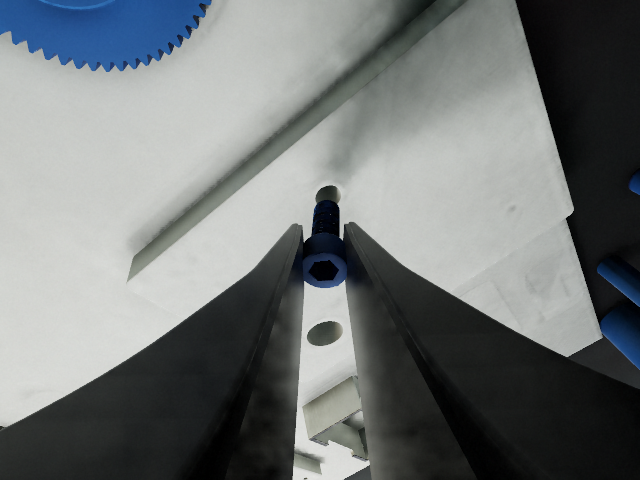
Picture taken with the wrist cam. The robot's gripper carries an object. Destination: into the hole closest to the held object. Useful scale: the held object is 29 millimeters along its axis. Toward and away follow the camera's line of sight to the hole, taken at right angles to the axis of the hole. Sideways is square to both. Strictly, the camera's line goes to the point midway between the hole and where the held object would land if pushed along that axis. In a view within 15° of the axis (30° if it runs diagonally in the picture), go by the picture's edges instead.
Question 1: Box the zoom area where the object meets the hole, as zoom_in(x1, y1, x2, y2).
zoom_in(290, 140, 420, 270)
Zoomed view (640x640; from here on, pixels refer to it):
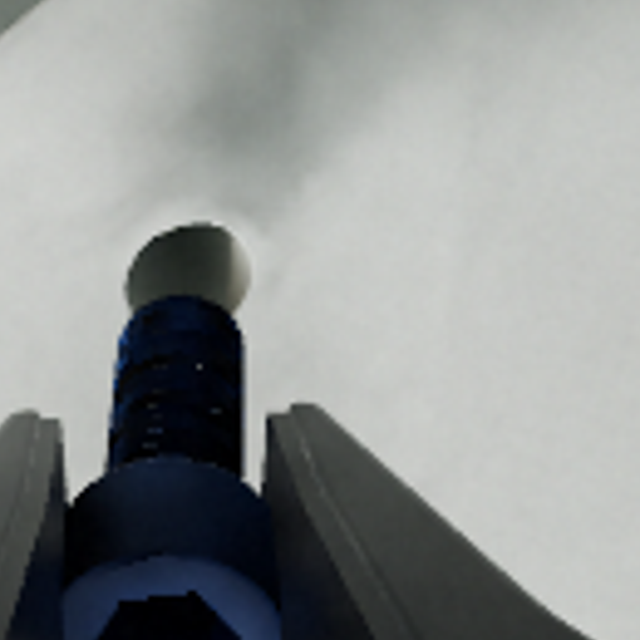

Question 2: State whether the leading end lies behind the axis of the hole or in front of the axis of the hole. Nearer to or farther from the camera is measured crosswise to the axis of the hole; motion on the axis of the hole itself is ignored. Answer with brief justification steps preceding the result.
Leading end at (181, 345), hole at (189, 281)
Gap along the axis ≈ 10.5 mm
Pushed straight in, it lands at (144, 263)
Its miss has a component of 35.9 px toward the viewer
Scale that way ≈ 12.18 px/mm
Offset = 35.9 / 12.18 = 2.9 mm
So: in front

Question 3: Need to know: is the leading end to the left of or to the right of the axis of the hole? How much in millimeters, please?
left, 2.3 mm

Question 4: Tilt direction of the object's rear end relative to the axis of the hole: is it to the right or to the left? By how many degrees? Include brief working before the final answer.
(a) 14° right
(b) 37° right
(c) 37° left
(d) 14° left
Leading end at (181, 345)
20 mm back along its center line: (171, 542)
If it were straight, that would be at (266, 538)
The difference has a component of 87.8 px to the left
At about 18.05 px/mm, that's 87.8 / 18.05 = 4.9 mm
Its rear end leans asin(4.9 / 20) = 14° that way, so its leading end points to the right
So: d

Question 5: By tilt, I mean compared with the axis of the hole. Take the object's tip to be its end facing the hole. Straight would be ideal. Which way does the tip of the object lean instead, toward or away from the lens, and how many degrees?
Away from the lens, 6°

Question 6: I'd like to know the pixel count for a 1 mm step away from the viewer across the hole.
12.0

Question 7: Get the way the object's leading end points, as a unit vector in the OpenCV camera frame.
[0.04, -0.61, 0.79]

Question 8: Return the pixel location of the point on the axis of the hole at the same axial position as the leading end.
(228, 364)
